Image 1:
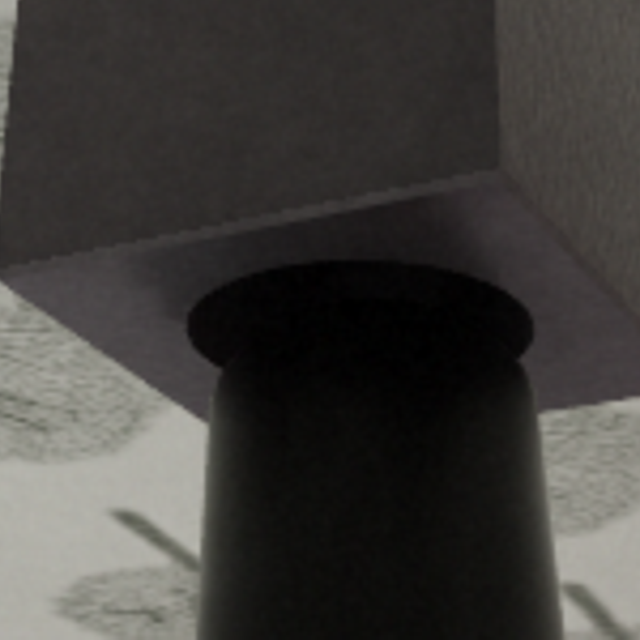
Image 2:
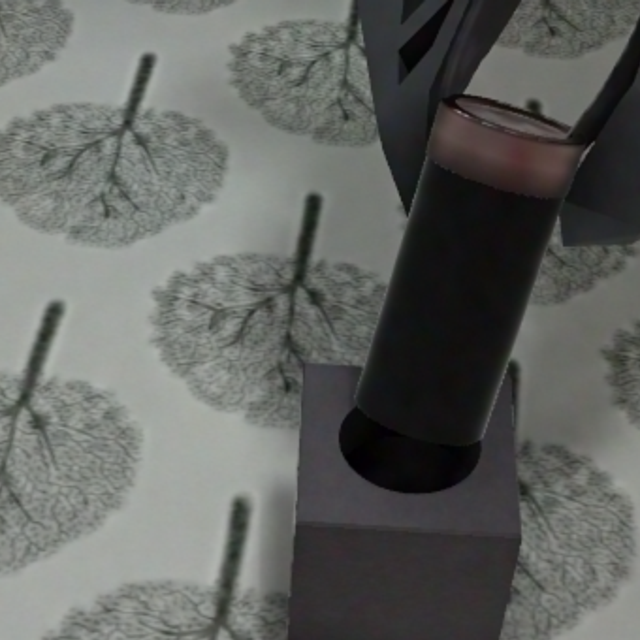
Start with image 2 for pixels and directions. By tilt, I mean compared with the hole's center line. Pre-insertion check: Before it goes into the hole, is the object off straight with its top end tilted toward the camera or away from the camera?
Its top end is tilted 24° away from the camera.
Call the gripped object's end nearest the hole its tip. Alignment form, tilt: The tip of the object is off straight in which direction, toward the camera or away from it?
The tip is off straight by 24° toward the camera.
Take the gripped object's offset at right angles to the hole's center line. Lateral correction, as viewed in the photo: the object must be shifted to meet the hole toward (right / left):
Left
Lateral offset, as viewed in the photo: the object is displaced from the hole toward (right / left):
Right
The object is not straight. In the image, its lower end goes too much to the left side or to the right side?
left
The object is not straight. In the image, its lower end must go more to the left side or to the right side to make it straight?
right
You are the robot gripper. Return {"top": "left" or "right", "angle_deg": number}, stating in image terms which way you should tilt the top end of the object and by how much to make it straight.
{"top": "left", "angle_deg": 9}
